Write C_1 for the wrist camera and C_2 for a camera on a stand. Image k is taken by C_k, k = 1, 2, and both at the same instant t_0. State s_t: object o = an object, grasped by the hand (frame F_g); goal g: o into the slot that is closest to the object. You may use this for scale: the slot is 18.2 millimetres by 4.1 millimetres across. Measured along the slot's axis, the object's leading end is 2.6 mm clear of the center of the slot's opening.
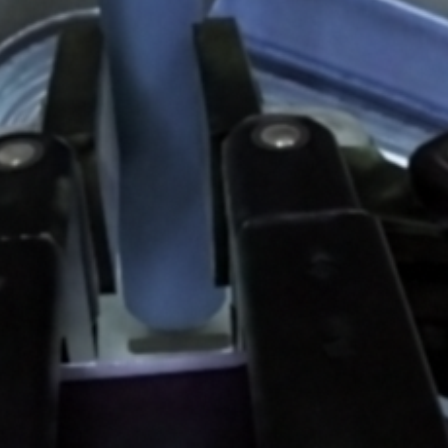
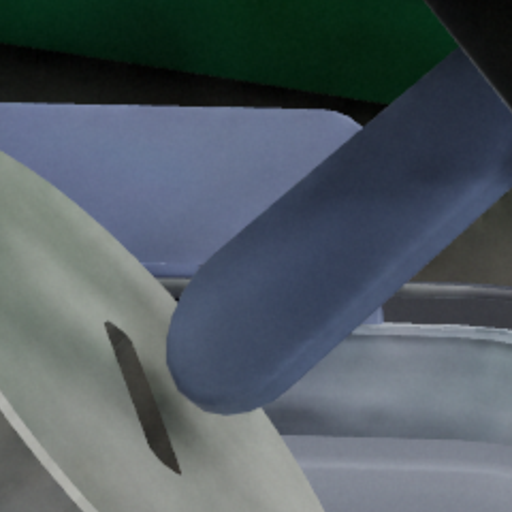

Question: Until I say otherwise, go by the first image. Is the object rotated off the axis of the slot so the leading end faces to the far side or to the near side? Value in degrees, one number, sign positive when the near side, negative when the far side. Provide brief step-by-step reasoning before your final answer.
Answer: Leading end at (178, 326)
50 mm back along its center line: (152, 67)
If it were straight, that would be at (172, 68)
The difference has a component of 2.5 px to the far side
At about 3.3 px/mm, that's 2.5 / 3.3 = 0.8 mm
Its tail end leans asin(0.8 / 50) = 1° that way, so its leading end points to the near side
Answer: 1
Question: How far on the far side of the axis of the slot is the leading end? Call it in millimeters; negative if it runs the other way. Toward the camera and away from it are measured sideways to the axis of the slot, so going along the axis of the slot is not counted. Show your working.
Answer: The first image: leading end at (178, 326), slot at (179, 343)
The second image: leading end at (177, 384), slot at (141, 394)
Let g be the gap along the axis, d the offset away from the first image's camera, and s the offset to the right in the first image
s ≈ -0.1 mm
In the first image it looks 3.0 mm out along the axis: 0.72 g + 0.69 d = 3.0
In the second image it looks 1.2 mm across the axis (down is positive): 0.8 d + 0.6 s = 1.2
Solving: g = 2.7 mm, d = 1.6 mm
Answer: 1.6
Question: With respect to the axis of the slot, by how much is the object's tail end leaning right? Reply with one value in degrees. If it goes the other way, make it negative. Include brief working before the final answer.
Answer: Leading end at (178, 326)
50 mm back along its center line: (152, 67)
If it were straight, that would be at (172, 68)
The difference has a component of 19.7 px left
At about 7.0 px/mm, that's 19.7 / 7.0 = 2.8 mm
Its tail end leans asin(2.8 / 50) = 3° that way, so its leading end points right
Answer: -3
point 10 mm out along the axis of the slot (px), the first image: (178, 300)
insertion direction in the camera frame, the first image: [0.02, 0.78, 0.63]
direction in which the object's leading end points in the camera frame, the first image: [0.07, 0.78, 0.62]
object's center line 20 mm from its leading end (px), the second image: (362, 227)
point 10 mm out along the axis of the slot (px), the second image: (234, 319)
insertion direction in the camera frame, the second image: [-0.78, 0.62, 0.13]
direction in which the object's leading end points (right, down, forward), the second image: [-0.76, 0.64, 0.08]
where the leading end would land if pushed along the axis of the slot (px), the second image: (153, 403)
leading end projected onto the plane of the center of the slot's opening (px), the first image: (178, 337)
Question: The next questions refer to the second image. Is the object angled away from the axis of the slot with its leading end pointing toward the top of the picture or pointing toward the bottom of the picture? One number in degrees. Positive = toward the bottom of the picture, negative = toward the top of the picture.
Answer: 1
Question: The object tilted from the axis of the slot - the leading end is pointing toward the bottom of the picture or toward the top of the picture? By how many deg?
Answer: 1 deg down
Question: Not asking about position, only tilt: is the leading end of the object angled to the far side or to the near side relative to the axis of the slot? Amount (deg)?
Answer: 3 deg to the near side
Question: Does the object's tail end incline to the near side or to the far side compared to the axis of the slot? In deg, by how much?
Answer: 3 deg to the far side
